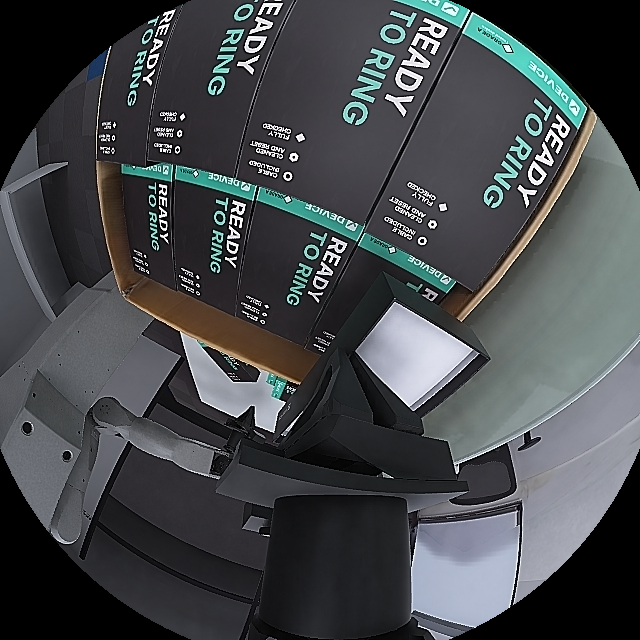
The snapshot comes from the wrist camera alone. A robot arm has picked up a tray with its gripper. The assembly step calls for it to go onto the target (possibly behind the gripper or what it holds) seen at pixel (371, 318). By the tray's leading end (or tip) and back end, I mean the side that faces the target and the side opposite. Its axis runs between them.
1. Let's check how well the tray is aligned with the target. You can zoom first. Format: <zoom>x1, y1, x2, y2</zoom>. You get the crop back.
<zoom>150, 160, 490, 500</zoom>
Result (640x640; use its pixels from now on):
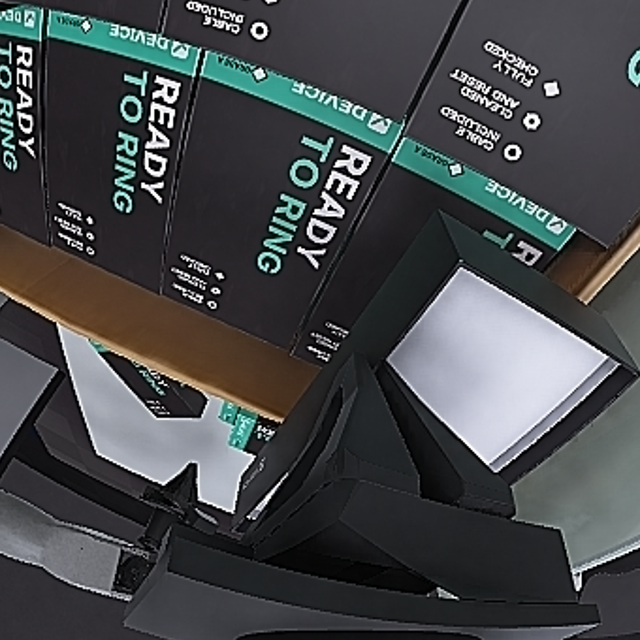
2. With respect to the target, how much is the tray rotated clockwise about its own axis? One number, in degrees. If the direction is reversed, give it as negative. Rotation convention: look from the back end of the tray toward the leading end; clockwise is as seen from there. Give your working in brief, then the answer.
Across its leading end, its midline runs from [312, 379] to [476, 442]
Matched to the target, that would run from [308, 387] to [482, 436]
So it's rolled about 6° clockwise
Final answer: 6
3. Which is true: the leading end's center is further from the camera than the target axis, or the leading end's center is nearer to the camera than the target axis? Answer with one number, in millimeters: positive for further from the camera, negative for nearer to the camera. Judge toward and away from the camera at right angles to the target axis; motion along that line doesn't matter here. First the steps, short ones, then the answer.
Leading end at [402, 415], target at [416, 298]
Gap along the axis ≈ 80.4 mm
Pushed straight on, it lands at [415, 306]
Its miss has a component of 8.6 px further from the camera
Scale that way ≈ 1.23 px/mm
Offset = 8.6 / 1.23 = 7.0 mm
Final answer: 7.0
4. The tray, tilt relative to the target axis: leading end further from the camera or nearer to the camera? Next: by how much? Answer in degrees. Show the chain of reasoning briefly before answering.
Leading end at [402, 415]
10 mm back along its center line: [404, 430]
If it were straight, that would be at [400, 432]
The difference has a component of 1.4 px nearer to the camera
At about 1.1 px/mm, that's 1.4 / 1.1 = 1.3 mm
Its back end leans asin(1.3 / 10) = 7° that way, so its leading end points further from the camera
Final answer: Further, 7°
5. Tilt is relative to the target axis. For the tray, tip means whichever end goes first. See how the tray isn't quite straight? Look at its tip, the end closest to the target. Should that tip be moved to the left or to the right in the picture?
Right
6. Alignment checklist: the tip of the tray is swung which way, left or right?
left
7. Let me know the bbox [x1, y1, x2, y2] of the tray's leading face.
[240, 207, 605, 518]
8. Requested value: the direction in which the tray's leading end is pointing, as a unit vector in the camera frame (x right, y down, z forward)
[0.05, -0.56, 0.83]
